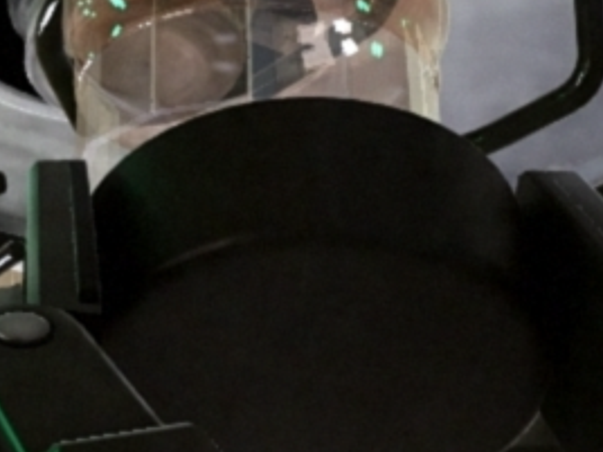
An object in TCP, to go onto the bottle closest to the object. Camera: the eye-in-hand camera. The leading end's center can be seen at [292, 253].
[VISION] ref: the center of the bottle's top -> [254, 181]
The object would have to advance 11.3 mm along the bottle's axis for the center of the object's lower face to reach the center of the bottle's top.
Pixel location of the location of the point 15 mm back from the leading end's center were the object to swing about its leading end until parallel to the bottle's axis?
[297, 381]

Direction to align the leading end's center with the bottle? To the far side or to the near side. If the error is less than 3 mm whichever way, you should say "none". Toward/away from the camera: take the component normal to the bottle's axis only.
far side

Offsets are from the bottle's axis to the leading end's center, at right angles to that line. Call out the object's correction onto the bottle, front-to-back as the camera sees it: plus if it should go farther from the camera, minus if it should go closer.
+5 mm

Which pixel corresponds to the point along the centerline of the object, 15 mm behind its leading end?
[306, 361]

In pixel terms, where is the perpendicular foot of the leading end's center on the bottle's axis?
[256, 269]

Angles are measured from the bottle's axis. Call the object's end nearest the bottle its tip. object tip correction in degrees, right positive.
4

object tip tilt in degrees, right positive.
-4

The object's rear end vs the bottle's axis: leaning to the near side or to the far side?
near side

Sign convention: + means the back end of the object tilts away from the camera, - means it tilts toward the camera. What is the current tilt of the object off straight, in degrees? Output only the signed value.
-18

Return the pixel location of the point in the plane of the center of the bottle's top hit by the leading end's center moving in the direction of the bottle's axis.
[289, 164]

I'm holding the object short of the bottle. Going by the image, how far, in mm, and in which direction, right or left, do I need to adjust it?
4 mm, left

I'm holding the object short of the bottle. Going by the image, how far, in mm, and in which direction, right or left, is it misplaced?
4 mm, right

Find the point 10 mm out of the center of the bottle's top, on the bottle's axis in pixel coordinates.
[256, 258]
